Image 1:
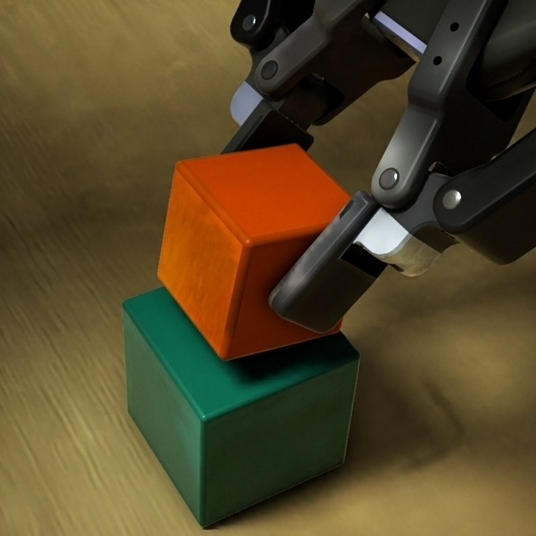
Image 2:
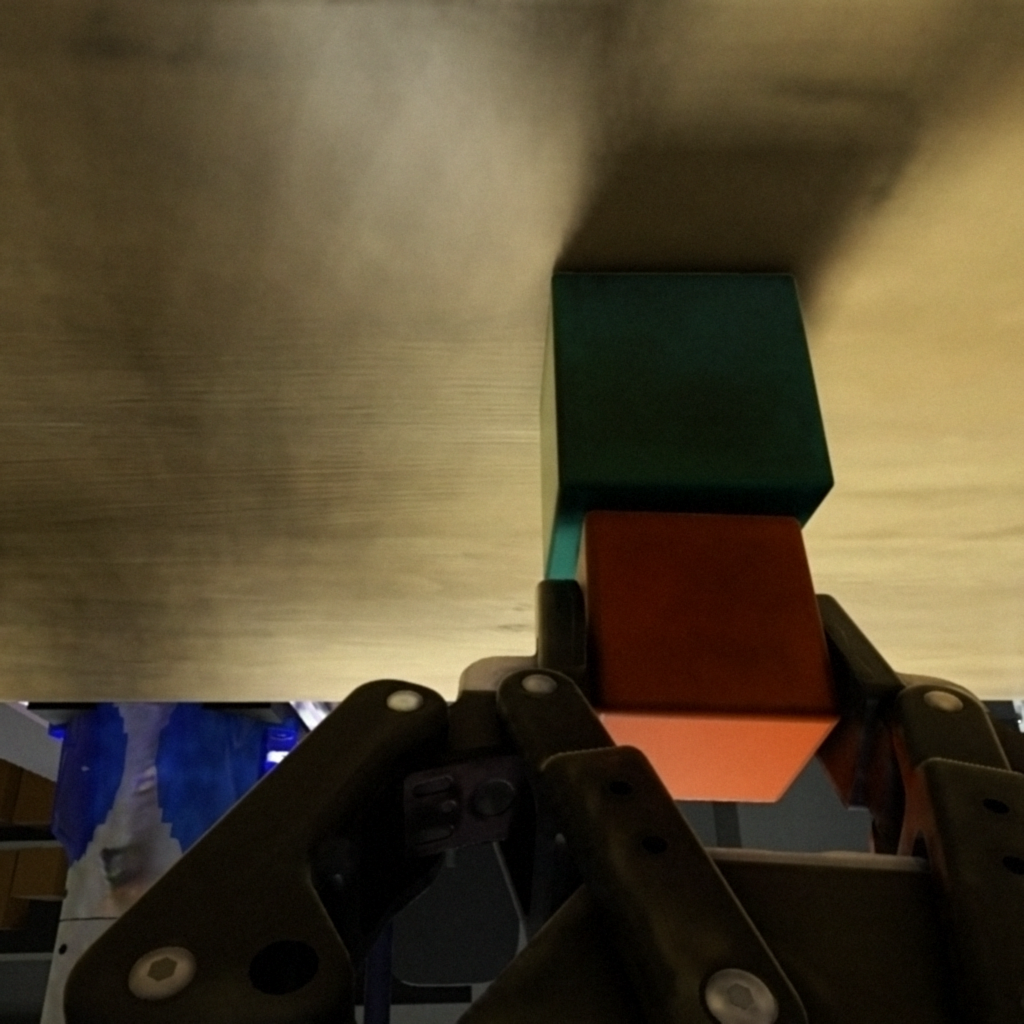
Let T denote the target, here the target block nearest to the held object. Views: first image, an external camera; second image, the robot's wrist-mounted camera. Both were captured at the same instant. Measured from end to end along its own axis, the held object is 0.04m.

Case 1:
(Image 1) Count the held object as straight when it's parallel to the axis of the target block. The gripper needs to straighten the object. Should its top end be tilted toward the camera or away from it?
toward
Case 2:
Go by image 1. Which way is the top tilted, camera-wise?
Away from the camera.
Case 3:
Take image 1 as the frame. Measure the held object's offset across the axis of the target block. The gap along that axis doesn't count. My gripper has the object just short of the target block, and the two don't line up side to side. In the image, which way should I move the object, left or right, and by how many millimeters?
Left, 2 mm
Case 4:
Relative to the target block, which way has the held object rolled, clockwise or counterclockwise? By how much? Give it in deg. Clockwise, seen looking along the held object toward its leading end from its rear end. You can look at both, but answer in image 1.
0.0 degrees
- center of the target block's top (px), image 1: [239, 326]
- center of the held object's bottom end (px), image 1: [247, 305]
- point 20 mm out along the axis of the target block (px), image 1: [242, 275]
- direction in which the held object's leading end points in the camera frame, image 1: [-0.19, 0.79, 0.58]
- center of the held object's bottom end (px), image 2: [675, 568]
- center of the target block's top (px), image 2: [673, 544]
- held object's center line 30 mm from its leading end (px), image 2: [689, 709]
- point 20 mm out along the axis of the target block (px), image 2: [682, 638]
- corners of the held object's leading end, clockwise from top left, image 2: [584, 505], [801, 512], [750, 620], [569, 615]
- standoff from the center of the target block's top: 6 mm
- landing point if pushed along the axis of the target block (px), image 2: [672, 539]
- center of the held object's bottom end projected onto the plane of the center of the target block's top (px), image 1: [246, 321]
